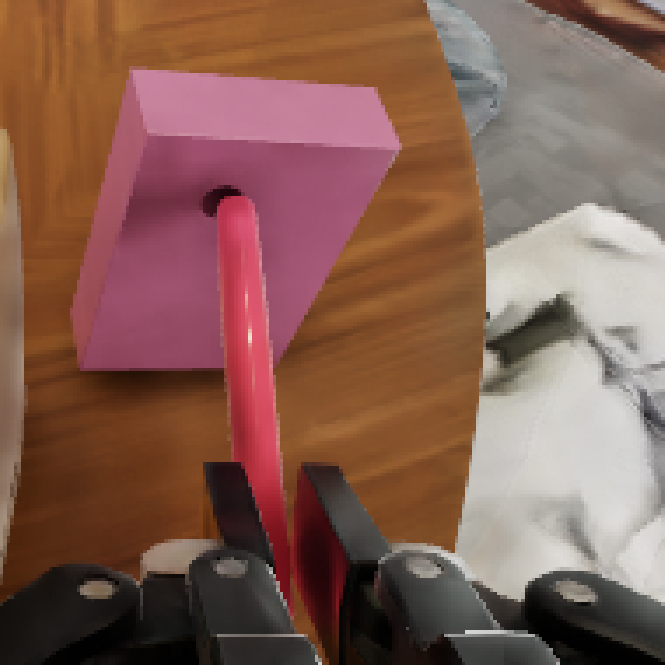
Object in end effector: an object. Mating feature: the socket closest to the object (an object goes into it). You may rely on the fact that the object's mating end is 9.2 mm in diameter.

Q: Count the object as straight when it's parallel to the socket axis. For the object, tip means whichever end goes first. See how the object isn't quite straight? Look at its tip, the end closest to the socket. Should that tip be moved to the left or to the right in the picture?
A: Left

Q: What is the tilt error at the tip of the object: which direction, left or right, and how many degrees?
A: Right, 9°

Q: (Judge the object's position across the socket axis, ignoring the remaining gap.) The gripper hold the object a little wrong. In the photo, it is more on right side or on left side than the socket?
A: Right side

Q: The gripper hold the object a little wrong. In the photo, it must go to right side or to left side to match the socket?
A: Left side

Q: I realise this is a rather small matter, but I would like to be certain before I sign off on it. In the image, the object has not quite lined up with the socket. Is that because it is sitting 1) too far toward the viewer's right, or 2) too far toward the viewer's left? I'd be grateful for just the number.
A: 1

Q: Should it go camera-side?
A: No.

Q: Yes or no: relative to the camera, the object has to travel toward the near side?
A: No
